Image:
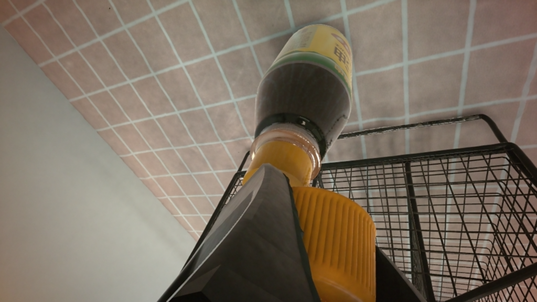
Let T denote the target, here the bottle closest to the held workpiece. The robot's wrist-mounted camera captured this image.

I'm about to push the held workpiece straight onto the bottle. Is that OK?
No. Shift the held workpiece 1.4 cm to the left and 1.4 cm further from the camera. Then push it straight on.
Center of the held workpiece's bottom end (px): [312, 224]
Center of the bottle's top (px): [273, 192]
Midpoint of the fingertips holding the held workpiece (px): [298, 232]
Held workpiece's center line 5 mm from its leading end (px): [310, 241]
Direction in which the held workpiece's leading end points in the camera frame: [0.27, -0.64, 0.72]
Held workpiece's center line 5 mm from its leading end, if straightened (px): [310, 240]
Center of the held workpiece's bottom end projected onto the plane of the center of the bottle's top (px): [320, 175]
